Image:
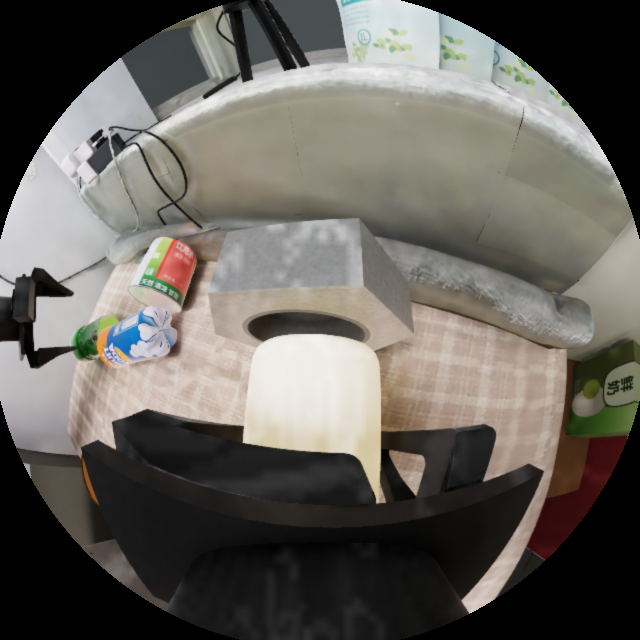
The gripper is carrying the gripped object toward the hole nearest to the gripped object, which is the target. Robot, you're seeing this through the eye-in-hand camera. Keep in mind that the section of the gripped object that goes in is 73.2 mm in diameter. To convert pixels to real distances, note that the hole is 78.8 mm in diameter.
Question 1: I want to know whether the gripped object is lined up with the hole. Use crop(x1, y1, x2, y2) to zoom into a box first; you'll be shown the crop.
crop(160, 190, 470, 500)
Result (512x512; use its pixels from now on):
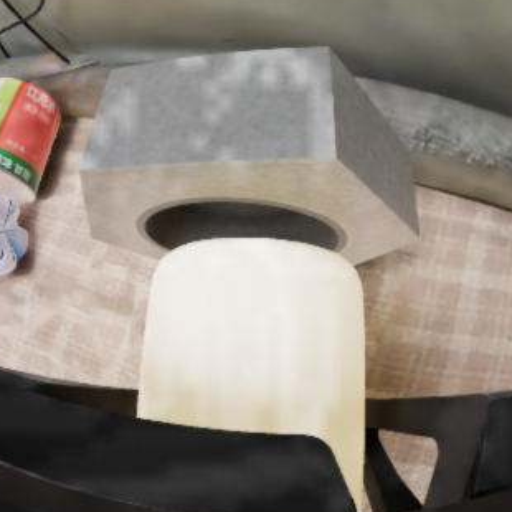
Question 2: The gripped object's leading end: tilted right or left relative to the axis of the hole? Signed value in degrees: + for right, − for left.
0
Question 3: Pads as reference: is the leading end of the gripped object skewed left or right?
left
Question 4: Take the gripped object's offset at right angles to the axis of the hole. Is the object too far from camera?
No
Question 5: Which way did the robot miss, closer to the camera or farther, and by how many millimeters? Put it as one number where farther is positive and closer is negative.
-15.7 mm
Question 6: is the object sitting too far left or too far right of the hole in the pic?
too far right
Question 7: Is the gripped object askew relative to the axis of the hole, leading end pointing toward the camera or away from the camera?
away
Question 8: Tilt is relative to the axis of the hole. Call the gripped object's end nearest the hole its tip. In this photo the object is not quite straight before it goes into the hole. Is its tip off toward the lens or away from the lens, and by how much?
Away from the lens, 2°
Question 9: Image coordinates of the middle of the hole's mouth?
x=241, y=241
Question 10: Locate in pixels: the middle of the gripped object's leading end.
x=258, y=267
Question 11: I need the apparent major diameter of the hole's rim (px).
195 px
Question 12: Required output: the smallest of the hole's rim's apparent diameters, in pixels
63 px
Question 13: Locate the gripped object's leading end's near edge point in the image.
x=263, y=234
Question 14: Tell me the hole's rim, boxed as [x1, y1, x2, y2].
[144, 201, 339, 265]
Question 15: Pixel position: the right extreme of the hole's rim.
x=336, y=247
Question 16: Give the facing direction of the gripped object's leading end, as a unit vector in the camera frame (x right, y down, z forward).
[0.04, -0.91, 0.41]
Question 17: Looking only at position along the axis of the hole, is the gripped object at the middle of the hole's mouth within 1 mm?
no
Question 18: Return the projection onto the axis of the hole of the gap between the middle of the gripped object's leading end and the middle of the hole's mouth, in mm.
14.2 mm
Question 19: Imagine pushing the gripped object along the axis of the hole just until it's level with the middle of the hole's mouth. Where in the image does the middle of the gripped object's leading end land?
x=260, y=229
